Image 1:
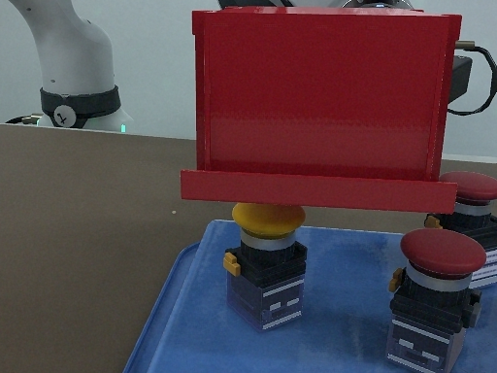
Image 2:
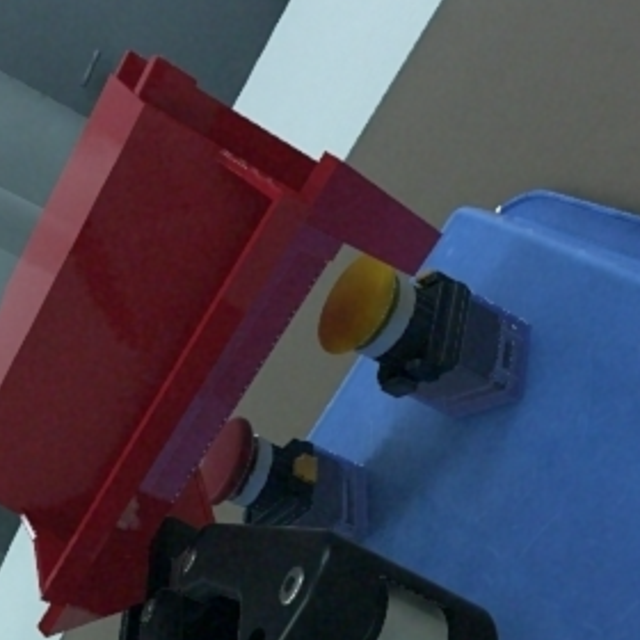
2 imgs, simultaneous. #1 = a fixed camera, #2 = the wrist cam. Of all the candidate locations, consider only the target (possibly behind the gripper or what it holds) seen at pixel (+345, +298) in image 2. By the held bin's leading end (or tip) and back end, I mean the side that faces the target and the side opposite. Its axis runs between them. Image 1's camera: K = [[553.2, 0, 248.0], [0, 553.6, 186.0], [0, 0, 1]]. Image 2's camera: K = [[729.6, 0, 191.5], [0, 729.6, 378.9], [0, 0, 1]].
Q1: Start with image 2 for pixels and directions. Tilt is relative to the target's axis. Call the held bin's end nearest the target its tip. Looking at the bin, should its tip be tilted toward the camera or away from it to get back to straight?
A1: toward
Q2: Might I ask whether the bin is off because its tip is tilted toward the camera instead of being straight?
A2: No
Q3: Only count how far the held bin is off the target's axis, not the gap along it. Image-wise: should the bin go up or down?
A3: Up
